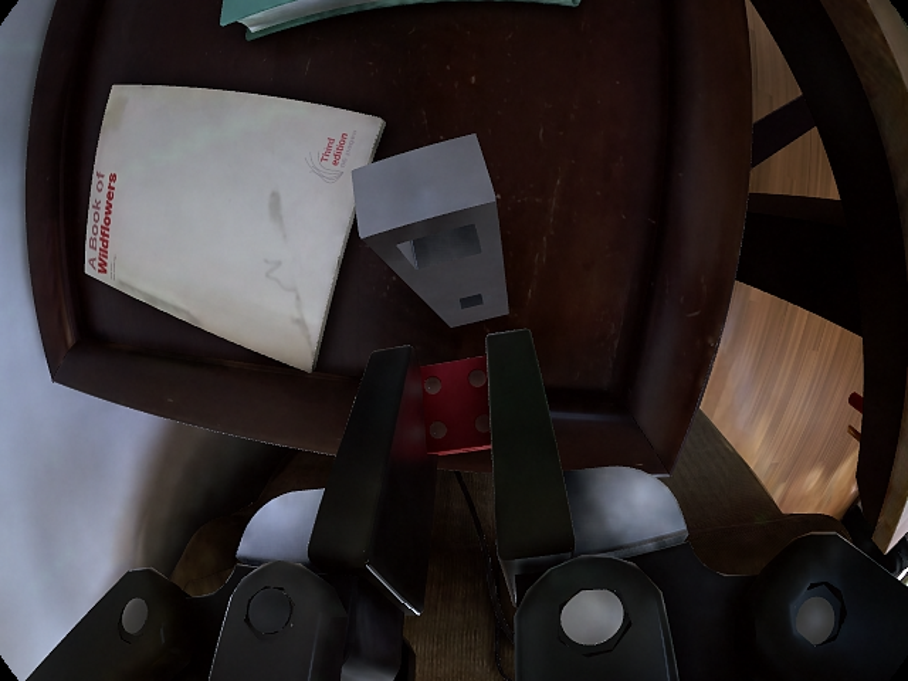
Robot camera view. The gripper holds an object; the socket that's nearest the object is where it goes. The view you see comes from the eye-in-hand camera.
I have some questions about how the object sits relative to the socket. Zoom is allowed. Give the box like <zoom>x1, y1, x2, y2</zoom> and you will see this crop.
<zoom>210, 170, 570, 530</zoom>
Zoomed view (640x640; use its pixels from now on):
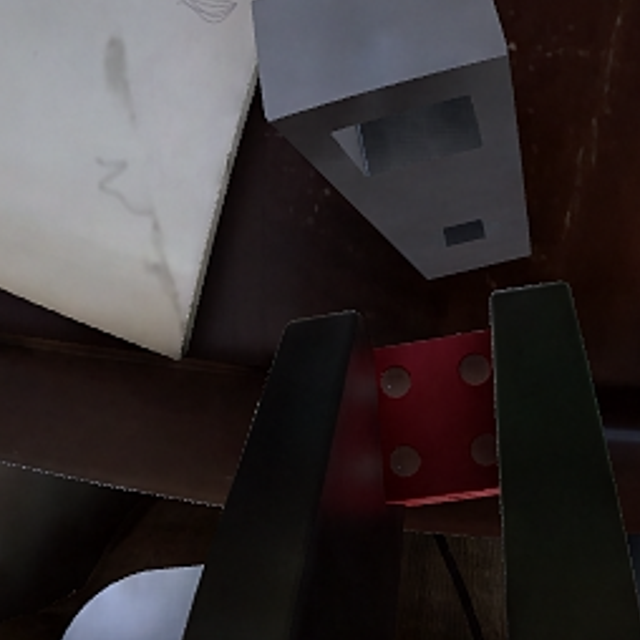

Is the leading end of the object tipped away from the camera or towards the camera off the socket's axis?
Away

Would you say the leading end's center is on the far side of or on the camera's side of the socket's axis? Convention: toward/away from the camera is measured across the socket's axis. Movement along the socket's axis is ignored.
Camera's side

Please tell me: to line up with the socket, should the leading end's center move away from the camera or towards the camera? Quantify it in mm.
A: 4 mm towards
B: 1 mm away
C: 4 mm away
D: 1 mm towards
C

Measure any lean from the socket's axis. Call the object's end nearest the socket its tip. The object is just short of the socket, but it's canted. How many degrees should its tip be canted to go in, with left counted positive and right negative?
+4°

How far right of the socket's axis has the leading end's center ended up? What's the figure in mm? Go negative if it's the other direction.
-2

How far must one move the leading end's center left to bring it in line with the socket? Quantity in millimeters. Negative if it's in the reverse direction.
-2

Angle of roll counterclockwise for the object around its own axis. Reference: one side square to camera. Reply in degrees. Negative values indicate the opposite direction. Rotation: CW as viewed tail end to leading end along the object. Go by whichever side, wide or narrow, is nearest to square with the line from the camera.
8

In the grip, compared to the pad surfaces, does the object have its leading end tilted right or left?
Left
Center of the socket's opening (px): x=413, y=139
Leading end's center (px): x=442, y=355
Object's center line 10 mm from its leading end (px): x=455, y=450
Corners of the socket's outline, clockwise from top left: x=329, y=132, x=470, y=94, x=484, y=146, x=366, y=177
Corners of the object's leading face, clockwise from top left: x=354, y=350, x=507, y=324, x=516, y=359, x=390, y=380
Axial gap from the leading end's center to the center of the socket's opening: 26 mm
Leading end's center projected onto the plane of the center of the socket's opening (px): x=393, y=129
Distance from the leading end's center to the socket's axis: 4 mm
